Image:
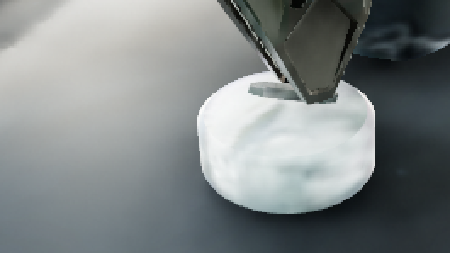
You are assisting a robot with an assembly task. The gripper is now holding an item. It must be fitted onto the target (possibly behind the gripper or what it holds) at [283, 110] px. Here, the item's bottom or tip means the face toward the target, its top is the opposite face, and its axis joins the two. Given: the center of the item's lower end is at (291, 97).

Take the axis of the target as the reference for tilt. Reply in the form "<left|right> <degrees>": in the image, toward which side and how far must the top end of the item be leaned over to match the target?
left 14
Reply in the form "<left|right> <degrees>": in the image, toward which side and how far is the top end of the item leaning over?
right 14
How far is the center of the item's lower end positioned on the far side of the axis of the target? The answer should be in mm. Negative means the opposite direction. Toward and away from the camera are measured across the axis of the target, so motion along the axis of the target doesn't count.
-2
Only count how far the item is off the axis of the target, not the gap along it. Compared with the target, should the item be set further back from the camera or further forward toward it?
Further back
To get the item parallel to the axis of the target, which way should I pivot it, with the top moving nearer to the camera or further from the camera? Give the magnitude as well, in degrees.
16° nearer
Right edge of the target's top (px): (372, 107)
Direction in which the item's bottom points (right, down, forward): [-0.12, 0.94, 0.31]
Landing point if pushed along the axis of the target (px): (292, 115)
